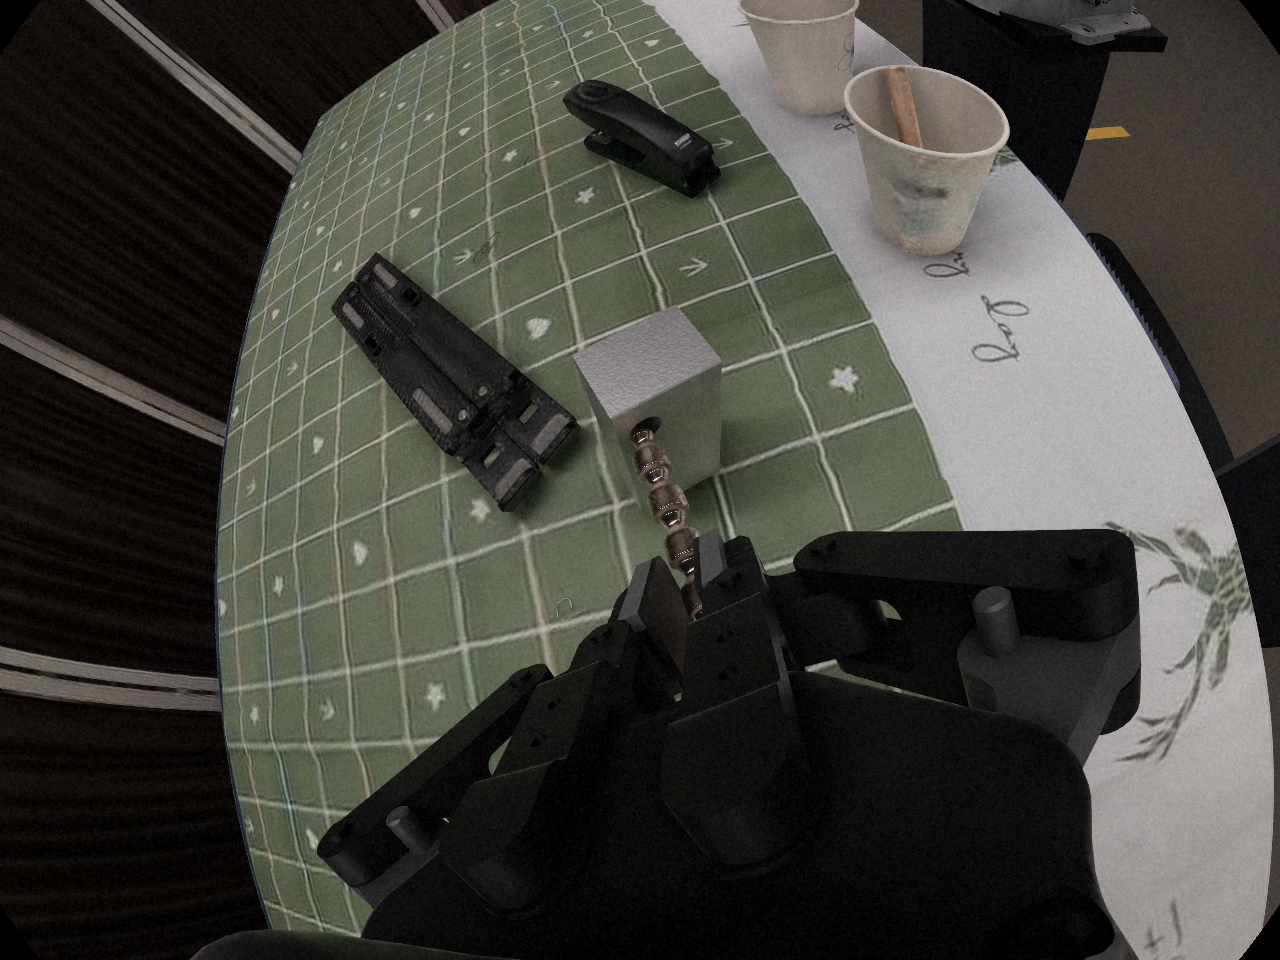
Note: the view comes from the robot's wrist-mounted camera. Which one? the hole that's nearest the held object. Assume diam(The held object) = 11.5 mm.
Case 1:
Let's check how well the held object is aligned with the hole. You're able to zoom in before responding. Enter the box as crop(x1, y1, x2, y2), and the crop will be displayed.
crop(590, 380, 750, 540)
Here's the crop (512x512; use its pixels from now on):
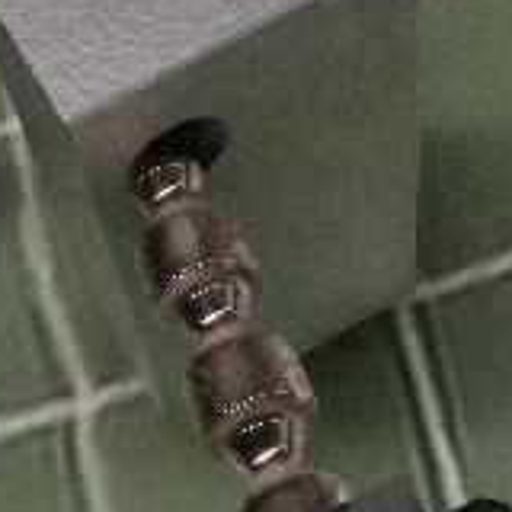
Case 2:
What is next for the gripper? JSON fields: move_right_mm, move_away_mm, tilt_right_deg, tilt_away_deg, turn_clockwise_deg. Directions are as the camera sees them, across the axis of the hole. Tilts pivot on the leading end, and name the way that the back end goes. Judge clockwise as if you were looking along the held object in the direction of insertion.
{"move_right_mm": 2.5, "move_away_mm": 0.0, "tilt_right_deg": 9, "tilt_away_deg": 10, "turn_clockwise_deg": 0}
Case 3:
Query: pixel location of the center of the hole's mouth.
(178, 157)
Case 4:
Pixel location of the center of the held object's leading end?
(164, 179)
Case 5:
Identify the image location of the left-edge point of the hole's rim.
(127, 189)
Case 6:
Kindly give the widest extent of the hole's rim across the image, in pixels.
119 px
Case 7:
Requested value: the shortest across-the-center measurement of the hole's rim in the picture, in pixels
57 px
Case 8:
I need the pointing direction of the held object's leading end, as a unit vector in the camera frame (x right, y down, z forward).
[-0.29, -0.79, 0.54]
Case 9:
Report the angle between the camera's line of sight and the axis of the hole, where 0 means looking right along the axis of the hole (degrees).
62 degrees
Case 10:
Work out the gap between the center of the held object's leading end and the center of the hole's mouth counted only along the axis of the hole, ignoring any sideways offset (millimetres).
1 mm
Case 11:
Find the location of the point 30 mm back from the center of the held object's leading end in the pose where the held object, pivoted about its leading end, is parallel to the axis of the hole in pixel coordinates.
(310, 412)
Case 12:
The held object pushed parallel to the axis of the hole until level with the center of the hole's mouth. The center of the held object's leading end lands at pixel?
(158, 170)
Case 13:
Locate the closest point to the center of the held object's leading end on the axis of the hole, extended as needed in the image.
(184, 166)
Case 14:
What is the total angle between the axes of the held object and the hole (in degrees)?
13 degrees
